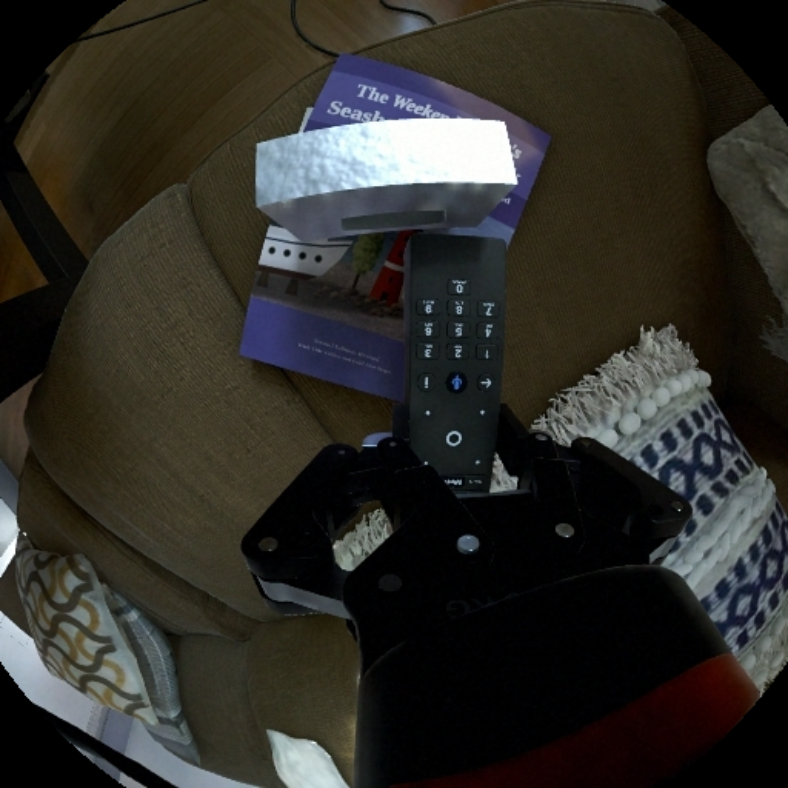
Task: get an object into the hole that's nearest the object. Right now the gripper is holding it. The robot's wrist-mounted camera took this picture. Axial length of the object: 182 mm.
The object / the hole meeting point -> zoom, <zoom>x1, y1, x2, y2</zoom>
<zoom>210, 80, 660, 530</zoom>
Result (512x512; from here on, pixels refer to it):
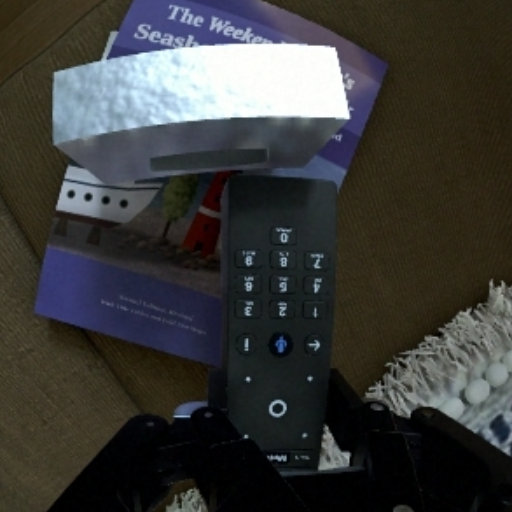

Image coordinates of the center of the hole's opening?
(209, 160)

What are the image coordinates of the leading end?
(279, 180)

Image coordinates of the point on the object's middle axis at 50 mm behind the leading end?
(278, 299)

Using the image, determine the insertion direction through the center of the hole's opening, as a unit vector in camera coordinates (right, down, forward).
[-0.09, -0.97, -0.22]

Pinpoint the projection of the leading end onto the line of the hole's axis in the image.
(211, 180)

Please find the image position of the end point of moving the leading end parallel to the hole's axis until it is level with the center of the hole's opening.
(276, 160)

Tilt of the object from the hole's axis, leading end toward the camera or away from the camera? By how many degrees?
Toward, 0.6°

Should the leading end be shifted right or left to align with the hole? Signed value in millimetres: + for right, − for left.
-27.2

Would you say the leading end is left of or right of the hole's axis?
Right

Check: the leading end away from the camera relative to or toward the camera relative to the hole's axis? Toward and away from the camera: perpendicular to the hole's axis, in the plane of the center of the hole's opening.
Away

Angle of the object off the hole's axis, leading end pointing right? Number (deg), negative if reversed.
5.1

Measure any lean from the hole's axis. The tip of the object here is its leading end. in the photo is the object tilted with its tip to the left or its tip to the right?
right

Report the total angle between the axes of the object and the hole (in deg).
5.2°

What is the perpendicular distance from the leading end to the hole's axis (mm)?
28.4 mm
